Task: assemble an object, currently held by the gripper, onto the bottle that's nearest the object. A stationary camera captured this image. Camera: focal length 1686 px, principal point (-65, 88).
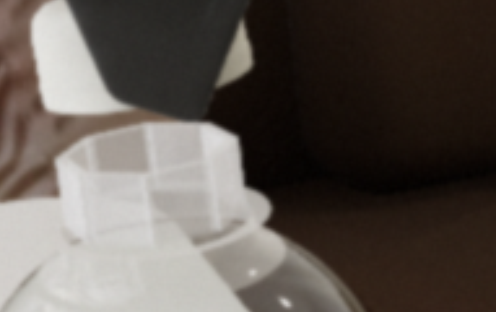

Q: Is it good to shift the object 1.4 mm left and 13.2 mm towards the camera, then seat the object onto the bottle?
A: No. Swing the object's rear end 4° right and 2° towards the camera, pivoting on its leading end. Then make that move, and slide it straight on.
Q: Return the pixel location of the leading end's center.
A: (147, 82)
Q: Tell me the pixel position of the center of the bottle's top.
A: (145, 148)
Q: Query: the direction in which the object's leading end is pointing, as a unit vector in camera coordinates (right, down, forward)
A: [0.22, 0.96, 0.19]
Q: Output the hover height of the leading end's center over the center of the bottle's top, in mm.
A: 5.2 mm
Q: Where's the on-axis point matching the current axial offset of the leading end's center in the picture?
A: (140, 110)
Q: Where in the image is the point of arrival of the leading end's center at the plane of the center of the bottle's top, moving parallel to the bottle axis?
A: (152, 118)
